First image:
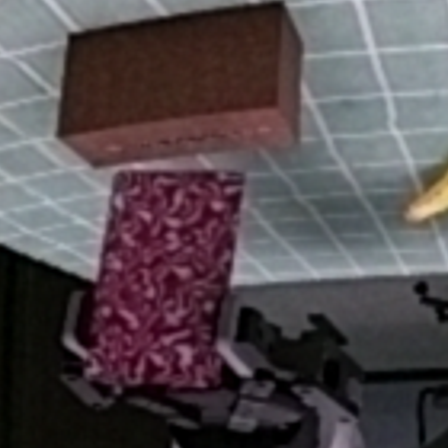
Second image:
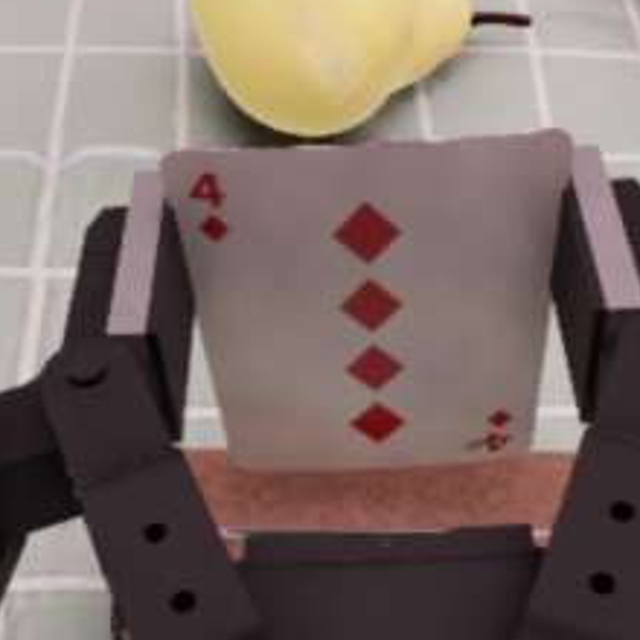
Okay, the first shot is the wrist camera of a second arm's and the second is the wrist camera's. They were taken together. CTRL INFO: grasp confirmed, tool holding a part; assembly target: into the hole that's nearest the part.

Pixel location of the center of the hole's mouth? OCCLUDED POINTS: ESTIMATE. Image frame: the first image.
[187, 139]
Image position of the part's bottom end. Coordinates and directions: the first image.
[179, 168]
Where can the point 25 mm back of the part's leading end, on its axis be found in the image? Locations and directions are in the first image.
[170, 228]
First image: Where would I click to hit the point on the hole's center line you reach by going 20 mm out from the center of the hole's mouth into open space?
[184, 185]
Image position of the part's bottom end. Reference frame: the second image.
[381, 464]
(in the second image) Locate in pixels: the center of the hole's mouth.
[375, 538]
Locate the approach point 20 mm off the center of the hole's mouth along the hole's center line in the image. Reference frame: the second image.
[384, 487]
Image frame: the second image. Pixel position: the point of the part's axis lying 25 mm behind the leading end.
[377, 392]
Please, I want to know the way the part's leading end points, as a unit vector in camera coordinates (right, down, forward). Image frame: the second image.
[0.07, 0.61, 0.79]
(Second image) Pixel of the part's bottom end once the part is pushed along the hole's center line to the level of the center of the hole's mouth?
[375, 505]
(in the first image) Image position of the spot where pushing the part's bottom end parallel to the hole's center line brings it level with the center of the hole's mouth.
[182, 133]
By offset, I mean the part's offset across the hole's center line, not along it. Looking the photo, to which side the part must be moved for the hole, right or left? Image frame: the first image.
Right
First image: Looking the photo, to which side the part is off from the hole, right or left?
Left
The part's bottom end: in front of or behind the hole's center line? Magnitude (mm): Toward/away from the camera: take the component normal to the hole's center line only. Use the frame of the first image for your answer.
6.9 mm in front
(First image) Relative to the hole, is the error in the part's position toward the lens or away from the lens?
Toward the lens
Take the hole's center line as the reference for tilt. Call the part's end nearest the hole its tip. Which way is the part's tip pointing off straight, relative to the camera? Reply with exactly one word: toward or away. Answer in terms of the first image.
toward
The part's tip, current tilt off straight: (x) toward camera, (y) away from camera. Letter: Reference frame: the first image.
x
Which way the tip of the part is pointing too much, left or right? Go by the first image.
It points too much to the right.
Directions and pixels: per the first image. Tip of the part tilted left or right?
Right
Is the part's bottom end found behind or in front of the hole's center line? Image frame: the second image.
behind
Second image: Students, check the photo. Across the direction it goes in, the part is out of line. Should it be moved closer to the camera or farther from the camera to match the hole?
Closer
